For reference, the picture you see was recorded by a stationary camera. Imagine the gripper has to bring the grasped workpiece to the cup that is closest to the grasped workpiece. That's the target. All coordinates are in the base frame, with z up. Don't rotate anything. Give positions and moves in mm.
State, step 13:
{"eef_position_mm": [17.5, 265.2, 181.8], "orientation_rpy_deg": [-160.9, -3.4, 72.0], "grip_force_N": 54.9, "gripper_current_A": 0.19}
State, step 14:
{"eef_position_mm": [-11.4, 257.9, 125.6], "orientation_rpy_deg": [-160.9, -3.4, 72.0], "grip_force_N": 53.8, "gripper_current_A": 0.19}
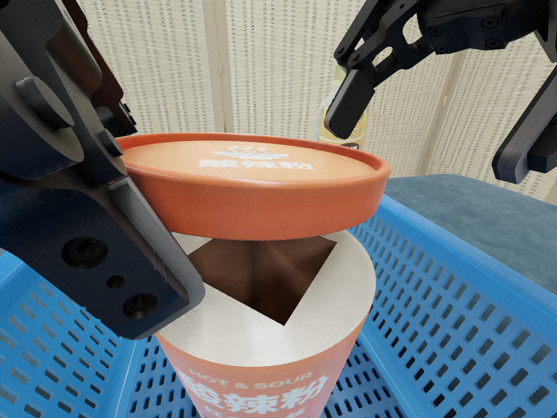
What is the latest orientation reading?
[-160.9, -3.4, 72.0]
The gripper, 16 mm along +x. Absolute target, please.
[4.6, 257.9, 125.6]
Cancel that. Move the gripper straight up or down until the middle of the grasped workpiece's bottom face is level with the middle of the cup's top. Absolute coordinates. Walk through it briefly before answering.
Now at [-11.4, 257.9, 125.6]
Move by [0.0, 0.0, -34.3]
x: -11.4 + 0.0 = -11.4
y: 257.9 + 0.0 = 257.9
z: 125.6 - 34.3 = 91.3
Answer: [-11.4, 257.9, 91.3]
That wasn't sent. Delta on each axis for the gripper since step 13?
[-28.9, -7.3, -56.2]
